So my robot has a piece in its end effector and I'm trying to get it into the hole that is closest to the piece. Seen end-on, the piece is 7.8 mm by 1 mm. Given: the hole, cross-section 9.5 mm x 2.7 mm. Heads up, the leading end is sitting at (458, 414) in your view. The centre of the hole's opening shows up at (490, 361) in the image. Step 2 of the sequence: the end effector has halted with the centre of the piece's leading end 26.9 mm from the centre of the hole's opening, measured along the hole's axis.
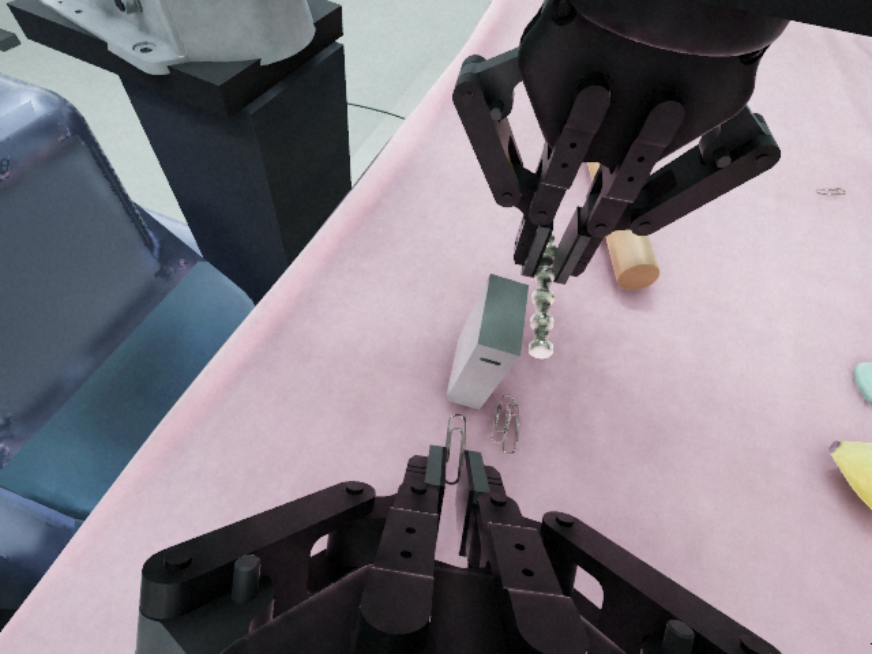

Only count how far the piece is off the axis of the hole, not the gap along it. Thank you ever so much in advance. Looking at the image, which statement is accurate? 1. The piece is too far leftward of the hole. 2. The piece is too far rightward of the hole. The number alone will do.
1
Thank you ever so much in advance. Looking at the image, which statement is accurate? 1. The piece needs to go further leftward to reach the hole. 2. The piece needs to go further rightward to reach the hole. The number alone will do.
2
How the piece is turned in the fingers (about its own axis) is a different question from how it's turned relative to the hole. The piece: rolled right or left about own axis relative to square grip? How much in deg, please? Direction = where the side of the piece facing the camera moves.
Hard to tell from this view: probably between 17 deg left and 16 deg right. A closer look or another angle would help.
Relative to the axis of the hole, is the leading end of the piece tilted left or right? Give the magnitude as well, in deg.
left, 4 deg
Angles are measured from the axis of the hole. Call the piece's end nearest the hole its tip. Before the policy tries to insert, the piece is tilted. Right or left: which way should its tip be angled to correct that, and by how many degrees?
Right, 4 degrees
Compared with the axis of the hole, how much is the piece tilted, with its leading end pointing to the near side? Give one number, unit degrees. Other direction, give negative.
-1
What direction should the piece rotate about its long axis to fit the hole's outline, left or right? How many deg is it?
Can't tell exactly from this view: somewhere between 6 deg left and 27 deg right. A closer look or another angle would help.
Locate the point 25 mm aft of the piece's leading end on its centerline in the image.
(452, 475)
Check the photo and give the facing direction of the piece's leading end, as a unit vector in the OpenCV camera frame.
[0.13, -0.81, 0.58]
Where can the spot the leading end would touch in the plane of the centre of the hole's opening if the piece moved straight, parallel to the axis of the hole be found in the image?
(469, 357)
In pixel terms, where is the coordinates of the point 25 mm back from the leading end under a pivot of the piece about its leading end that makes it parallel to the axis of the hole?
(447, 475)
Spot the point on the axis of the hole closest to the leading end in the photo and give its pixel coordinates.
(481, 418)
